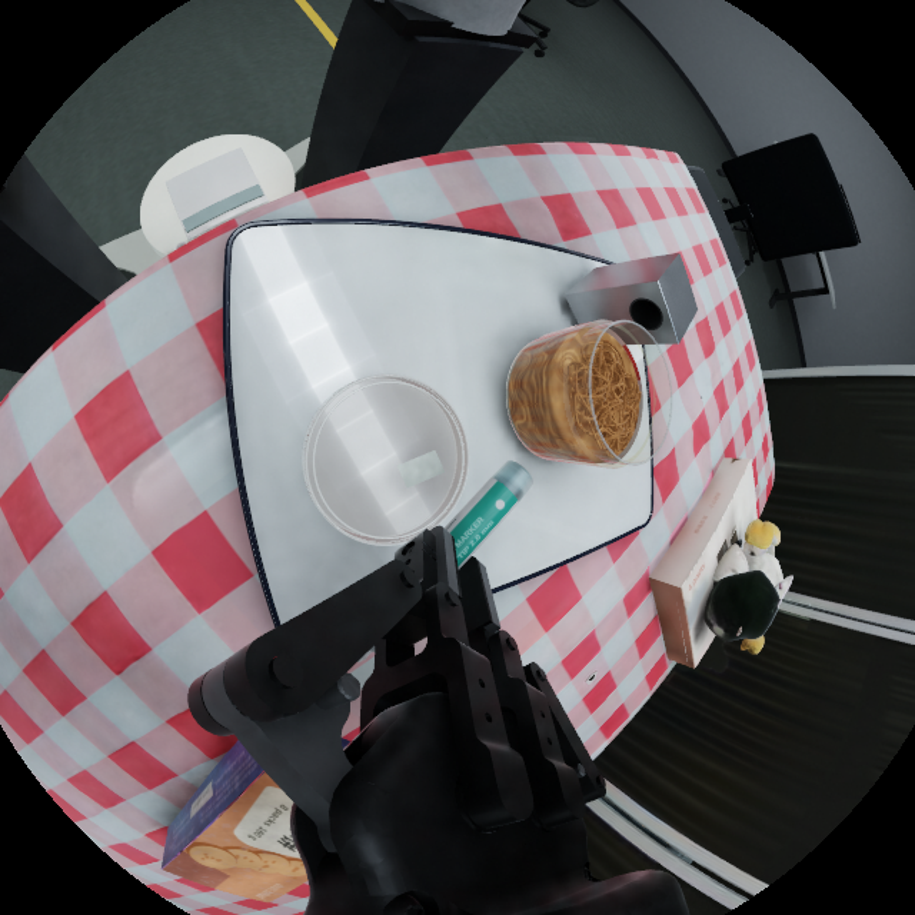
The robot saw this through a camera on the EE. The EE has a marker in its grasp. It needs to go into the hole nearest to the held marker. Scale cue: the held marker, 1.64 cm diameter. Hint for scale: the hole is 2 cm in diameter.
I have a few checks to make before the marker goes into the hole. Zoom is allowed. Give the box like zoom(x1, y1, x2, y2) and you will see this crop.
zoom(390, 220, 770, 600)
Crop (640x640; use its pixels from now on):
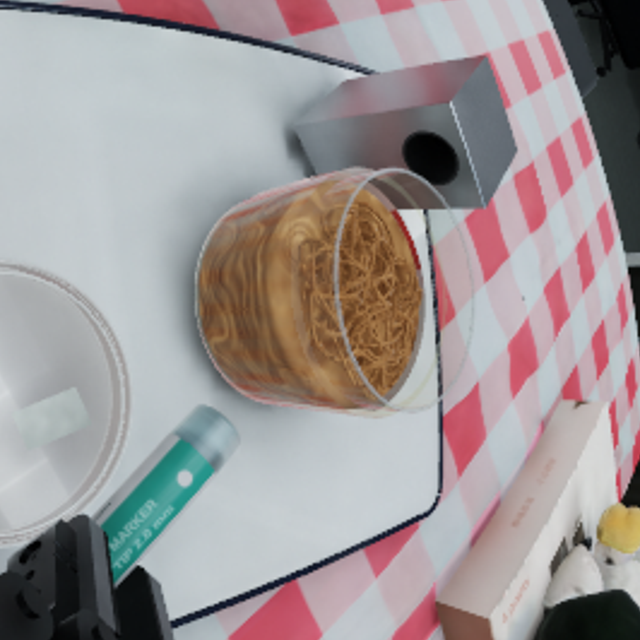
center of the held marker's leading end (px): (220, 422)
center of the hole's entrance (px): (430, 158)
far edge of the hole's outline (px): (418, 175)
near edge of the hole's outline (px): (443, 141)
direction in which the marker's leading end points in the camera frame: [0.67, -0.71, 0.22]
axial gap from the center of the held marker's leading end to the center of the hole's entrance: 126.7 mm
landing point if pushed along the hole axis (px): (421, 170)
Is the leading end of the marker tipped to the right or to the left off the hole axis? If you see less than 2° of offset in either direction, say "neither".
neither
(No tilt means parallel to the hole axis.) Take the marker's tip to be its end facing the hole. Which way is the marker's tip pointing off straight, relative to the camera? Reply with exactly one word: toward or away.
toward
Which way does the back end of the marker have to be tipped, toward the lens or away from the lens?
Toward the lens
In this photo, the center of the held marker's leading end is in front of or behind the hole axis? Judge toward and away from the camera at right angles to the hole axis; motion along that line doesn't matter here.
behind
